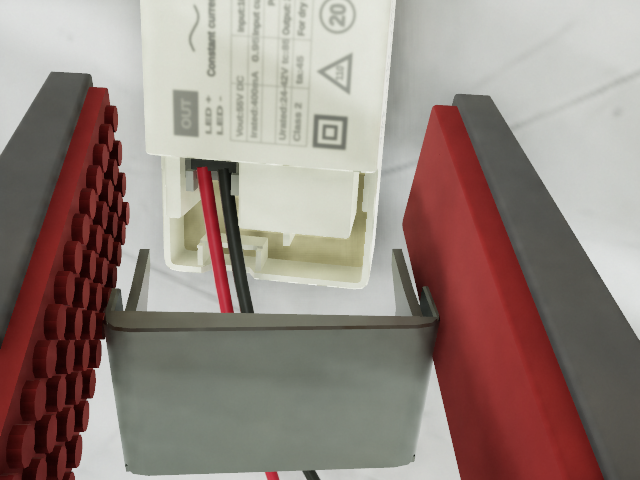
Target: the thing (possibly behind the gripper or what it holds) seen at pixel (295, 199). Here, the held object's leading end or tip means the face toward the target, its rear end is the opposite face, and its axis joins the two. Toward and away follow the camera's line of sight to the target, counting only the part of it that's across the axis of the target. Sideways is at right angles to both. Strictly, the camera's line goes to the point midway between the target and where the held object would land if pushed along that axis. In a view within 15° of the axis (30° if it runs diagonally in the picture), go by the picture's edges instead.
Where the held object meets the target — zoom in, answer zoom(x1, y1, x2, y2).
zoom(70, 100, 440, 470)
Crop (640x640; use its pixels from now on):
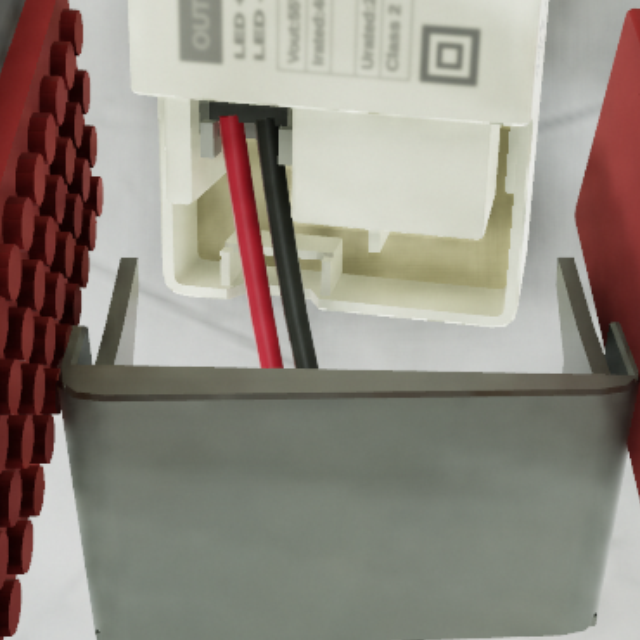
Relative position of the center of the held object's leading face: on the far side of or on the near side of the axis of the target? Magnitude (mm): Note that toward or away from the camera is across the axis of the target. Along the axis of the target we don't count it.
Far side, 9 mm
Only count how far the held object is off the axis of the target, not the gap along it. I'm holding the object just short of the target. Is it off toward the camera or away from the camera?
It's off away from the camera.
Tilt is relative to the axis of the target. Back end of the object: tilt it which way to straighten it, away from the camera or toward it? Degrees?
Toward the camera, 6°
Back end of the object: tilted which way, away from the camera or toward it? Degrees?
Away from the camera, 6°
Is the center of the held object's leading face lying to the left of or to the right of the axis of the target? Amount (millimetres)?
Right, 5 mm
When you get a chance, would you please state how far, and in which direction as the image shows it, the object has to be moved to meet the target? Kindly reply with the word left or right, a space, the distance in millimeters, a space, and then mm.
left 5 mm
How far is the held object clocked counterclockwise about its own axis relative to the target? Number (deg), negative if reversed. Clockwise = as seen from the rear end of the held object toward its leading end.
-1
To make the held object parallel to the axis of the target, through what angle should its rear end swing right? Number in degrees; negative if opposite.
-16
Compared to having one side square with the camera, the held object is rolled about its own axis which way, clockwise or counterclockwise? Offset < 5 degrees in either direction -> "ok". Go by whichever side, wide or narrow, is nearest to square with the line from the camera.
ok
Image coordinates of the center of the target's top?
(389, 172)
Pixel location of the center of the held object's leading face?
(349, 367)
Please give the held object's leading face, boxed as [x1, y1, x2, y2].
[120, 257, 573, 468]
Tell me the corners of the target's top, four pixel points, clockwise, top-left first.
(291, 102), (493, 116), (485, 241), (291, 225)
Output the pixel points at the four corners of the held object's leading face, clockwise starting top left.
(120, 257), (573, 257), (545, 460), (143, 468)
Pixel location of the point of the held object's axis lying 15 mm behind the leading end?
(354, 494)
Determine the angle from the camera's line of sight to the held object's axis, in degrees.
38 degrees
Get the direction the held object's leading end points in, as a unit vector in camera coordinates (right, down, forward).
[-0.08, -0.53, 0.85]
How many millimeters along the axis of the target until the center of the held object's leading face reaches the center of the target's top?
23 mm
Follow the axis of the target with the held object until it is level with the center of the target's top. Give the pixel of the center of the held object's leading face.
(394, 269)
